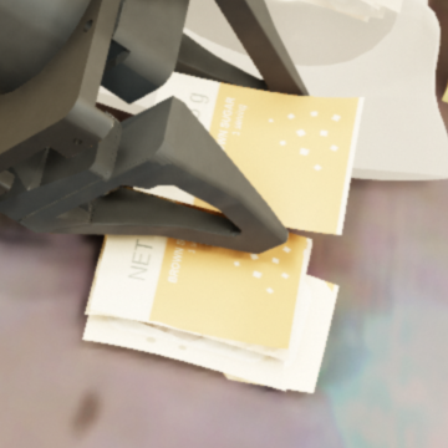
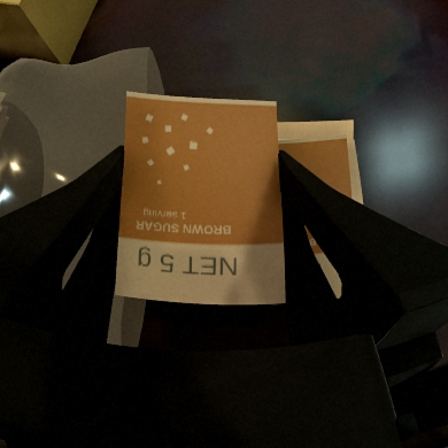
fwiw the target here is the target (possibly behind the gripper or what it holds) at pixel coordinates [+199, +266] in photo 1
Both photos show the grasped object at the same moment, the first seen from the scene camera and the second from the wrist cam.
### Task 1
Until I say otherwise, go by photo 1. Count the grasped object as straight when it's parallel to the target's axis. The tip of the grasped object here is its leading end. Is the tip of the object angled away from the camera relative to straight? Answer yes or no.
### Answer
yes
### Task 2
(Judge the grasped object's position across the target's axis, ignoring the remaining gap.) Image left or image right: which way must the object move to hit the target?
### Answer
Image left
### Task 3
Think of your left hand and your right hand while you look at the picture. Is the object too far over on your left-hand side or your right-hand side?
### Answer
It's too far over on the right-hand side.
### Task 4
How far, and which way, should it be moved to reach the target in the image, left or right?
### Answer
3.9 mm left
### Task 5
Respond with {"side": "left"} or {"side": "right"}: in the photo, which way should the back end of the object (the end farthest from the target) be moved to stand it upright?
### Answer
{"side": "right"}
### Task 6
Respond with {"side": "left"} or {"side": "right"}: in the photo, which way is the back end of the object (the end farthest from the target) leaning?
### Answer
{"side": "left"}
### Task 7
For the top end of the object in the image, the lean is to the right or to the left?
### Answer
left
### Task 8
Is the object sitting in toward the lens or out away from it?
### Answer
out
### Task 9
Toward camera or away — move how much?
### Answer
28.4 mm toward the camera.
